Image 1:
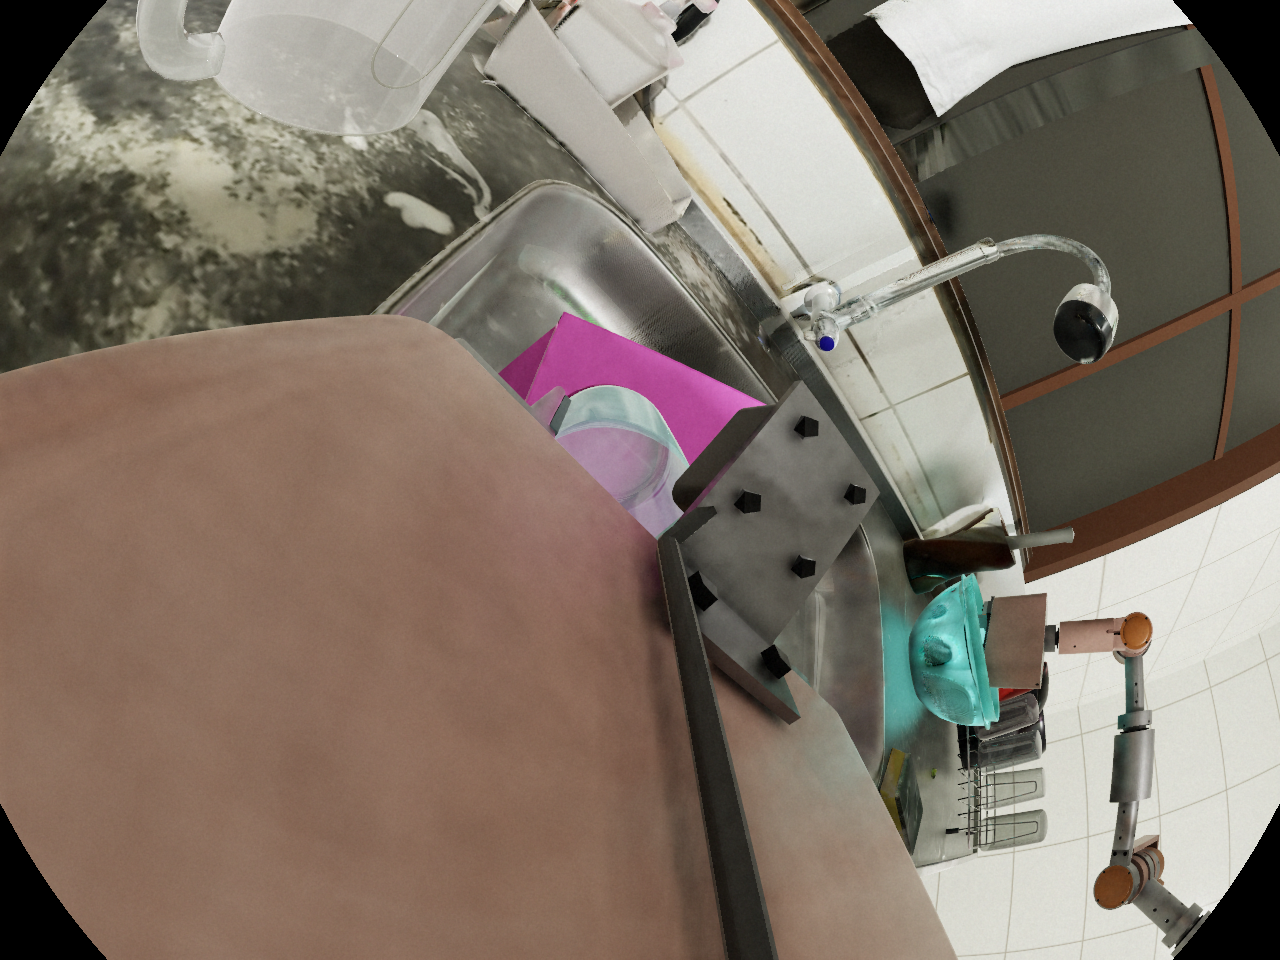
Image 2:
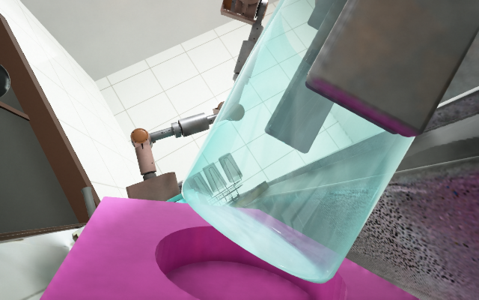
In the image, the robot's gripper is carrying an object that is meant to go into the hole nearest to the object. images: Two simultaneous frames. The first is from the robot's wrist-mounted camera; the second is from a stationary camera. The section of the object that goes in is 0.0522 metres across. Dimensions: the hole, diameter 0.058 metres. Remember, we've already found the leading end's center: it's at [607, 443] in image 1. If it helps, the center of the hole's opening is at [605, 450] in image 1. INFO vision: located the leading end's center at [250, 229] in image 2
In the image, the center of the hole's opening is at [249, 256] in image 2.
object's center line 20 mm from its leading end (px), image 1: [607, 460]
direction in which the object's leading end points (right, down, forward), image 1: [-0.05, -0.38, 0.93]
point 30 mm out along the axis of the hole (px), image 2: [264, 164]
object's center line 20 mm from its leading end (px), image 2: [281, 173]
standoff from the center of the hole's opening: 9.2 mm
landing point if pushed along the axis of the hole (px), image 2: [245, 259]
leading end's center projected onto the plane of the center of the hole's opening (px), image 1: [603, 443]
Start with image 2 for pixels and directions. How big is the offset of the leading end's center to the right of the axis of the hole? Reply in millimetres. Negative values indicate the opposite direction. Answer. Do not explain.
-1.1
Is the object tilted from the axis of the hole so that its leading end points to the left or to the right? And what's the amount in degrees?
19.4° left
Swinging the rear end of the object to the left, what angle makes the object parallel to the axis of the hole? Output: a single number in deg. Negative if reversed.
19.4
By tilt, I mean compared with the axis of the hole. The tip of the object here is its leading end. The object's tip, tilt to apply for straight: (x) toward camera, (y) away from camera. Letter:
y
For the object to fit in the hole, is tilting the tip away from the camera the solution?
Yes
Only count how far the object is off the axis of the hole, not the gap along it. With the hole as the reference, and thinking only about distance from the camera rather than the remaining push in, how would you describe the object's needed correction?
Further from the camera
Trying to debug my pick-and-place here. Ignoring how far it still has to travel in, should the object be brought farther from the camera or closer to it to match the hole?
Farther
